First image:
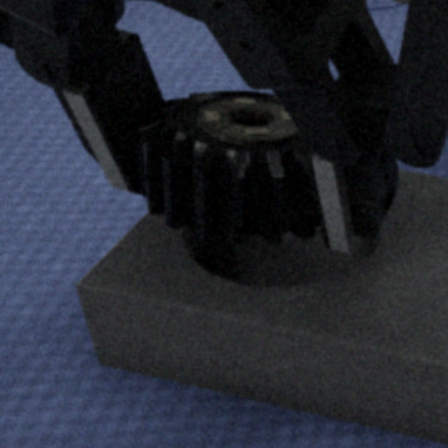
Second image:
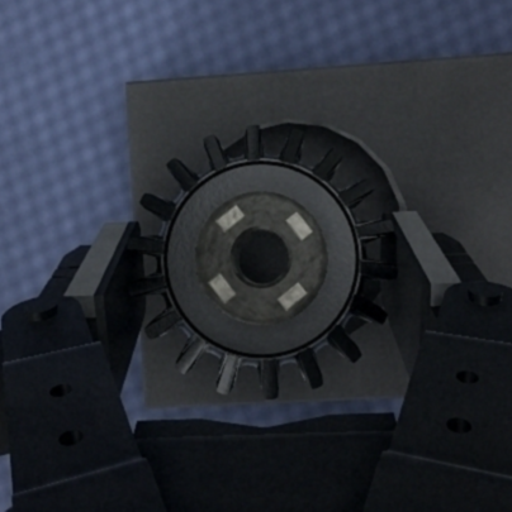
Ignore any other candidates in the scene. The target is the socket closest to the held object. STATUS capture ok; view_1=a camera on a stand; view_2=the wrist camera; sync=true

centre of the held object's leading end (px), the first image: (249, 197)
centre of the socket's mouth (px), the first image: (285, 225)
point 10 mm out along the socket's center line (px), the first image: (282, 194)
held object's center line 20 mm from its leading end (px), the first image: (250, 126)
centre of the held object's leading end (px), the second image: (262, 260)
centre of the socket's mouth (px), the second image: (293, 232)
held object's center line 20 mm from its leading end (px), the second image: (261, 257)
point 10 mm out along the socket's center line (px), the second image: (292, 236)
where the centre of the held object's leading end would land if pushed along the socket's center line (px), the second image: (264, 254)
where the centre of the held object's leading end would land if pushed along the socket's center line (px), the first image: (254, 230)
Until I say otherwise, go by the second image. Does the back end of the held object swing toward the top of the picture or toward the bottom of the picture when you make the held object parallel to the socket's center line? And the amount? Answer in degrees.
down, 8.7 deg
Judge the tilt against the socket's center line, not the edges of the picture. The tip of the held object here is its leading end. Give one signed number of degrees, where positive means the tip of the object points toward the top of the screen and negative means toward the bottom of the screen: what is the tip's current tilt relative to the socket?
-8.7
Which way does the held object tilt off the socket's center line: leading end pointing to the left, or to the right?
left
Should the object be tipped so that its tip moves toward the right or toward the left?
Its tip should move toward the right.
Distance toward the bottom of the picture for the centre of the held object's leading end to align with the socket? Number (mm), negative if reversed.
-5.1
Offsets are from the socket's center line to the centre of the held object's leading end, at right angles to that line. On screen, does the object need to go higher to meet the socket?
Yes
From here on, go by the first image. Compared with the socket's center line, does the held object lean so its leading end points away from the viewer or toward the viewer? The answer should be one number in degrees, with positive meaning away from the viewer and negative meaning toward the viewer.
-5.7
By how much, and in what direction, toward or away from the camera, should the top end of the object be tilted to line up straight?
5.7° toward the camera
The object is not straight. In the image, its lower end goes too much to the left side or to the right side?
left
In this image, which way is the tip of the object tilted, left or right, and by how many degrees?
Left, 7.3 degrees
